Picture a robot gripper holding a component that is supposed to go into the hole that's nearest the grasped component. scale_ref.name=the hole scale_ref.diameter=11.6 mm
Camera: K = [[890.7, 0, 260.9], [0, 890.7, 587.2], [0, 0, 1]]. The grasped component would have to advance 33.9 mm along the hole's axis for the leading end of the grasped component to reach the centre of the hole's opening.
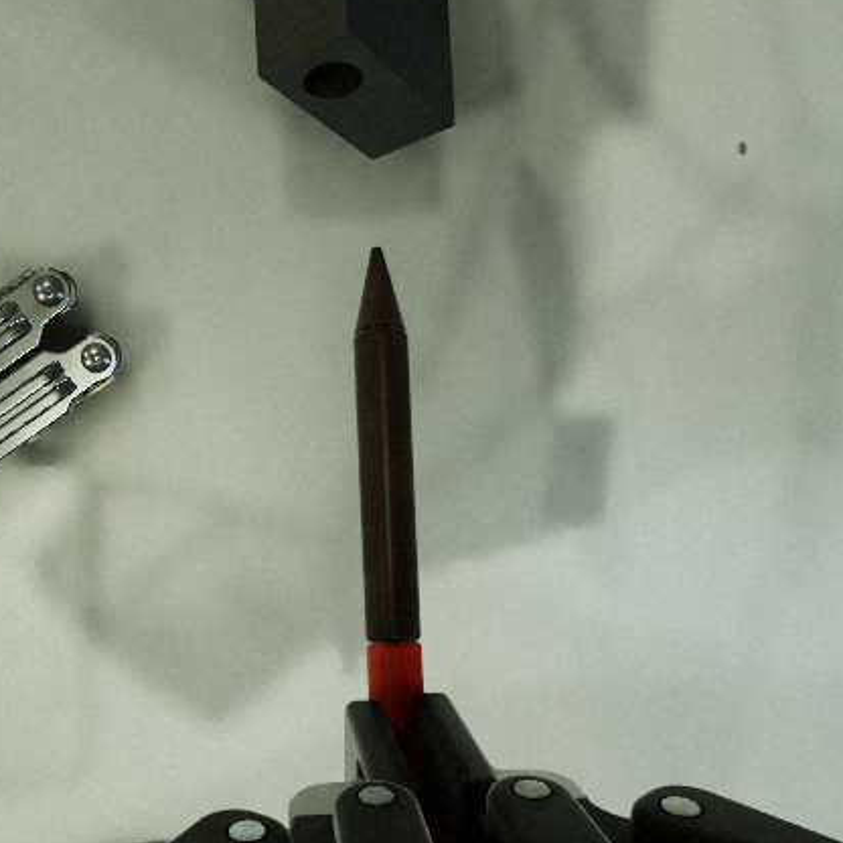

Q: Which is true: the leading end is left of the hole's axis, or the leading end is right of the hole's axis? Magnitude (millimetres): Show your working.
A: Leading end at (376, 248), hole at (333, 81)
Gap along the axis ≈ 33.9 mm
Pushed straight in, it lands at (367, 74)
Its miss has a component of 34.7 px right
Scale that way ≈ 5.26 px/mm
Offset = 34.7 / 5.26 = 6.6 mm
Final answer: right, 6.6 mm
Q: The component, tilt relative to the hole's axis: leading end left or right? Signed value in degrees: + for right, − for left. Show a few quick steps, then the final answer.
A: Leading end at (376, 248)
50 mm back along its center line: (387, 511)
If it were straight, that would be at (389, 510)
The difference has a component of 2.1 px left
At about 5.38 px/mm, that's 2.1 / 5.38 = 0.4 mm
Its tail end leans asin(0.4 / 50) = 0° that way
Final answer: 0
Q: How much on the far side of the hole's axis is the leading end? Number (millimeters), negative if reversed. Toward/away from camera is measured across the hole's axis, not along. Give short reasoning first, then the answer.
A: Leading end at (376, 248), hole at (333, 81)
Gap along the axis ≈ 33.9 mm
Pushed straight in, it lands at (367, 74)
Its miss has a component of 2.3 px closer to the camera
Scale that way ≈ 3.15 px/mm
Offset = 2.3 / 3.15 = 0.7 mm
Final answer: -0.7
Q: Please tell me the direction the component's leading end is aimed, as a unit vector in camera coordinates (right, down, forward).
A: [-0.04, -1.00, 0.02]
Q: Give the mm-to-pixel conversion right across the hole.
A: 5.2
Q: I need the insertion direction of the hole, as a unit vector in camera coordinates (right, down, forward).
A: [-0.04, -1.00, 0.04]
